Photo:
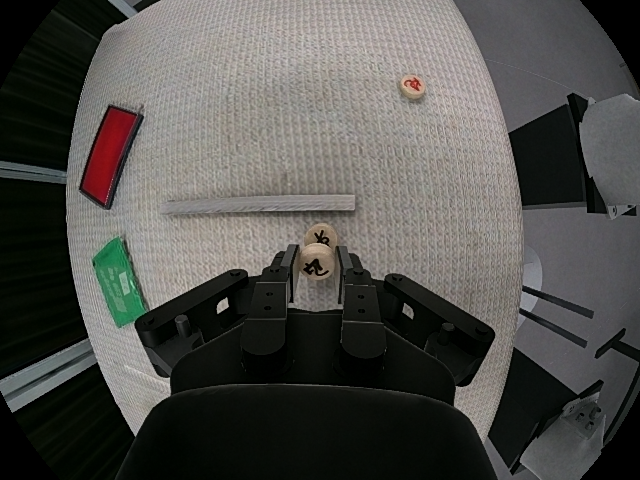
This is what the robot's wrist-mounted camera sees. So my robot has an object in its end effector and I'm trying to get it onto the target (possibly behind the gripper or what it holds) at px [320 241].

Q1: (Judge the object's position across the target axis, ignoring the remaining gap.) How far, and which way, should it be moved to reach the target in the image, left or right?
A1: 2.0 mm right

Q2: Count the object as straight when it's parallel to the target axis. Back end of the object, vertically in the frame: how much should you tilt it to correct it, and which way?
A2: 28°, up

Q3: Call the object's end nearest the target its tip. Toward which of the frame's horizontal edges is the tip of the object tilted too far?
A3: Toward the top edge

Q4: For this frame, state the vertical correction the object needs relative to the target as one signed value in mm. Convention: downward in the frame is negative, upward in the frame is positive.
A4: +9.8 mm

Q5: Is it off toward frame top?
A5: No

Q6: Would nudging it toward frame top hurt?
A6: No
